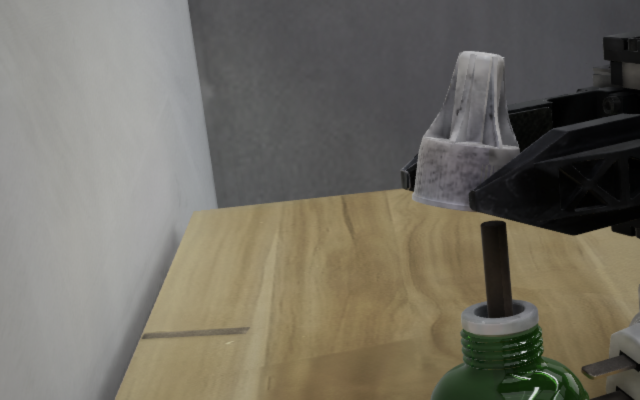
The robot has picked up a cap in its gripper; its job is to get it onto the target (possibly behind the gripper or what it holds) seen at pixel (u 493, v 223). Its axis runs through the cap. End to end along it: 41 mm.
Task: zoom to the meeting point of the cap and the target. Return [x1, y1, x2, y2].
[360, 90, 550, 280]
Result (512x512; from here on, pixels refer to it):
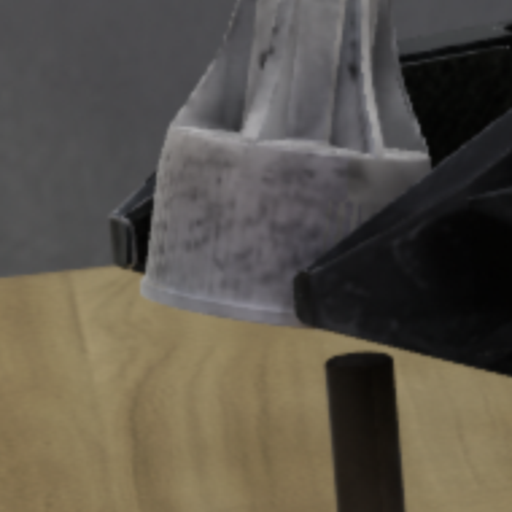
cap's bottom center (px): [279, 309]
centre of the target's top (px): [358, 359]
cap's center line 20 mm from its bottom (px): [303, 111]
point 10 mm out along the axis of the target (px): [350, 262]
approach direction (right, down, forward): [0.11, 0.97, 0.21]
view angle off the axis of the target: 76°
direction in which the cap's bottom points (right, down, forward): [-0.11, 0.99, 0.12]
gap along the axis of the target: 6.4 mm
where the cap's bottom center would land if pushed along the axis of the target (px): [284, 371]
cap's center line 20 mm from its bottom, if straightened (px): [260, 113]

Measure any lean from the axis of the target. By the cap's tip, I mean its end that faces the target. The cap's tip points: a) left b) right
a

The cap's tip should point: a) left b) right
b

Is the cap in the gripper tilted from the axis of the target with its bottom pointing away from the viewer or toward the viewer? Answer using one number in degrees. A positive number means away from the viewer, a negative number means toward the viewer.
-6

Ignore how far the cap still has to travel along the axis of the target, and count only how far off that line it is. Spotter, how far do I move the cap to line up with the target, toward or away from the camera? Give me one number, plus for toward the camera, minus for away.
-2.5 mm

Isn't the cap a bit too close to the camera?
Yes

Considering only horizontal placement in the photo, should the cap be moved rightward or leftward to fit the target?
It should be moved rightward.
